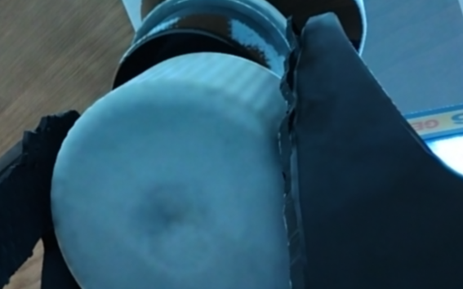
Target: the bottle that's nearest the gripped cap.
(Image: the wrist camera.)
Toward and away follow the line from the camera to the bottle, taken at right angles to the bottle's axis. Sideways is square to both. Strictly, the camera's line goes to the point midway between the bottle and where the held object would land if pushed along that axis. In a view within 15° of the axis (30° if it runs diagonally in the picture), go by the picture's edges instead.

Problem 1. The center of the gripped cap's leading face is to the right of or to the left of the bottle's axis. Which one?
Right
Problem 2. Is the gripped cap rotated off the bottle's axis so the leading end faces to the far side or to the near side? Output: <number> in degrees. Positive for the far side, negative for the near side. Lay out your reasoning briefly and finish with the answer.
If it were straight, the gripped cap would be seen about 33° from end-on
It's seen about 27° from end-on
Its tail end leans 33 - 27 = 6° to the near side, so its leading end points to the far side
So: +6
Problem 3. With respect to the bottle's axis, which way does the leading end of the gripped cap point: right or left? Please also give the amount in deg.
5° right
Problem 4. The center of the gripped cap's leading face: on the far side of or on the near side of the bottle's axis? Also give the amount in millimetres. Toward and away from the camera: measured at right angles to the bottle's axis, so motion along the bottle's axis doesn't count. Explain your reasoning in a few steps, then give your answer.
Leading end at (213, 168), bottle at (190, 114)
Gap along the axis ≈ 6.9 mm
Pushed straight on, it lands at (224, 143)
Its miss has a component of 9.2 px to the far side
Scale that way ≈ 6.25 px/mm
Offset = 9.2 / 6.25 = 1.5 mm
So: 1.5 mm to the far side
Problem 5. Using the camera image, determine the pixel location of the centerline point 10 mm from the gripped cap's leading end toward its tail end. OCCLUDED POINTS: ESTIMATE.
(189, 202)
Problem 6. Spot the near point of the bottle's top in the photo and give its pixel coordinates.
(228, 39)
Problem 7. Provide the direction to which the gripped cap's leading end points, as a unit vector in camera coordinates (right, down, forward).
[0.29, -0.13, 0.95]
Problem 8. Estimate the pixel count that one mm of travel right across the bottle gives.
7.1
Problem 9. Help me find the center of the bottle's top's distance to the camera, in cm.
7.7 cm
